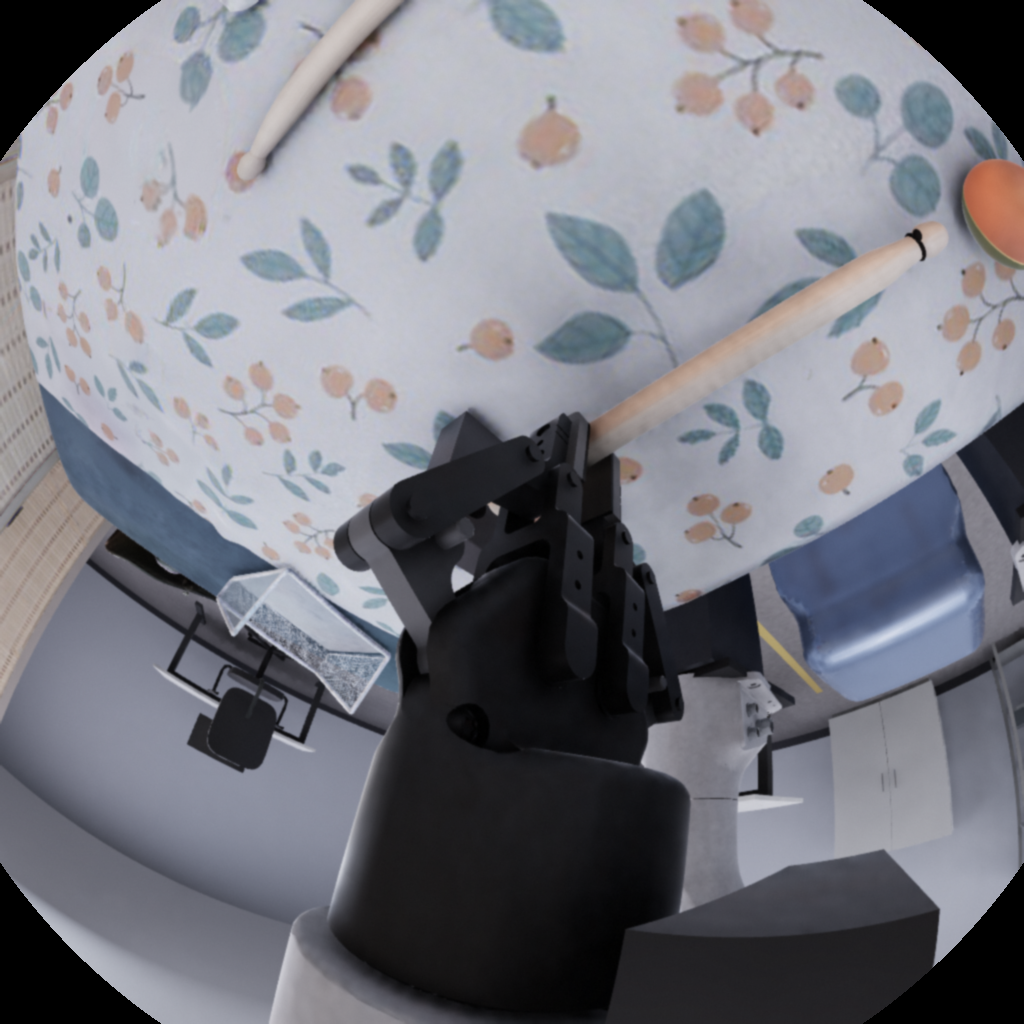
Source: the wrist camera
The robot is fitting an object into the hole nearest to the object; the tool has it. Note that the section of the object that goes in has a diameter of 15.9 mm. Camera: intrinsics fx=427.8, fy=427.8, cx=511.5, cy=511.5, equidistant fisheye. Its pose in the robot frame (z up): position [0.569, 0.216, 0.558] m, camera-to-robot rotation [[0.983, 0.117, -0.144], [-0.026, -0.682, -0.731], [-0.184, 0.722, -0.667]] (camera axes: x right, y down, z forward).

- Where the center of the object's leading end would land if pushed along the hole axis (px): (473, 515)
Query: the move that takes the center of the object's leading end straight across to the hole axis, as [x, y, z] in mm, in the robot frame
[-1.8, 2.1, -6.7]
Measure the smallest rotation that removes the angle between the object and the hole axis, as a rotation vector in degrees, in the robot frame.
[5, -6, 0]
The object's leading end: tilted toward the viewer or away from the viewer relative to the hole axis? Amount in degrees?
Toward, 6°
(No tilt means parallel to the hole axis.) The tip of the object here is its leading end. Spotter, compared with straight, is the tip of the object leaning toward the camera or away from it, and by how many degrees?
Toward the camera, 6°
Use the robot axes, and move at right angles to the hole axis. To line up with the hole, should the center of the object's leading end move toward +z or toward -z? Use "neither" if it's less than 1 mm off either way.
-z
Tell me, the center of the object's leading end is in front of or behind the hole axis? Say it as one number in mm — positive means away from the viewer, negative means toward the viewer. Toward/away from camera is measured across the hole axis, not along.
-4.3
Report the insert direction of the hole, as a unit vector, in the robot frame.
[-0.76, -0.65, 0.00]
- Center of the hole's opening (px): (473, 502)
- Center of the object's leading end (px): (493, 505)
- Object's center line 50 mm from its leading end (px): (583, 448)
